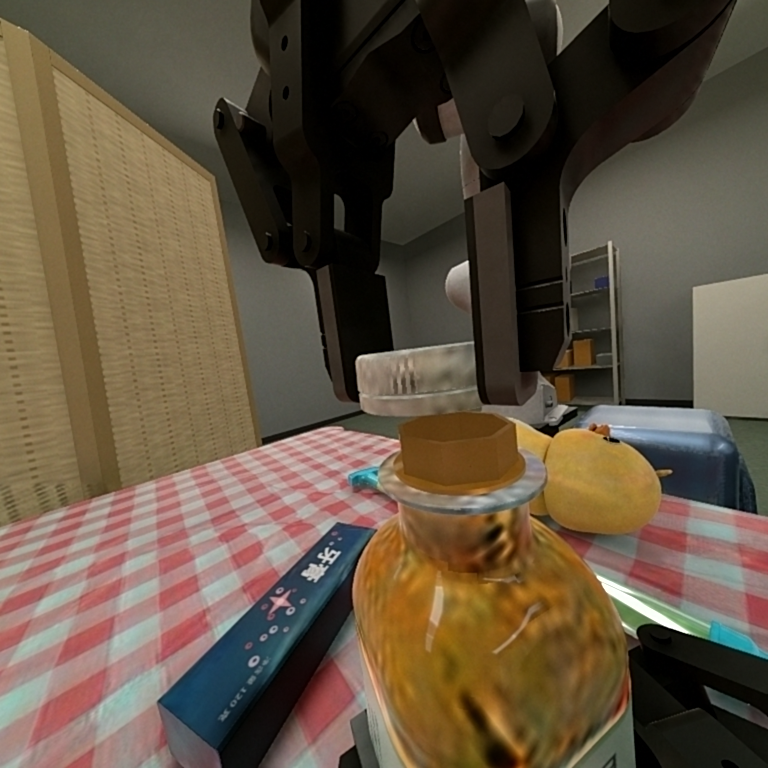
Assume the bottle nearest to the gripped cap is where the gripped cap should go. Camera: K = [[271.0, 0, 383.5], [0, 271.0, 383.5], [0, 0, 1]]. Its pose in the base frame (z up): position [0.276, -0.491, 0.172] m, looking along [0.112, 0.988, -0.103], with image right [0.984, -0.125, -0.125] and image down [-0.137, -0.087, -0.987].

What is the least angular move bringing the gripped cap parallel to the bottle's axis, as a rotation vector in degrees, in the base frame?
[0, 0, 0]
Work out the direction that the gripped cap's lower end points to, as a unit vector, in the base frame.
[0.00, 0.01, -1.00]
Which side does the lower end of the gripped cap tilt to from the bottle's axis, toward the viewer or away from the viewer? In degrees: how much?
0°
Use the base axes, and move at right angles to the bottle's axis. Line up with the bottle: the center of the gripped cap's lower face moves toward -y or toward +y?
-y
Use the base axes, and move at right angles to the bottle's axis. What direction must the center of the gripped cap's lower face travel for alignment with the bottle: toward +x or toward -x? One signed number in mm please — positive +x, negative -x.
5.1
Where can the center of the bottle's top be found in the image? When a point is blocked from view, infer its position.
x=451, y=423
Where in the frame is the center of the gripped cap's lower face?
x=428, y=399
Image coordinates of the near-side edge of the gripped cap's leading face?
x=427, y=415
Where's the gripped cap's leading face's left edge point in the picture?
x=363, y=405
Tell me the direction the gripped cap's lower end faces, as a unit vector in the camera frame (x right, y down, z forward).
[0.12, 0.99, 0.11]
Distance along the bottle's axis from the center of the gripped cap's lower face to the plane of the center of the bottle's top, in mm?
7.2 mm
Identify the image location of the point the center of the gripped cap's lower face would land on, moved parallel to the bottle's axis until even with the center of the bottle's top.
x=431, y=425
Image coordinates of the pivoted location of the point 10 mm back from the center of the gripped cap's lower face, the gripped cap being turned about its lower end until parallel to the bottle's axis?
x=424, y=361
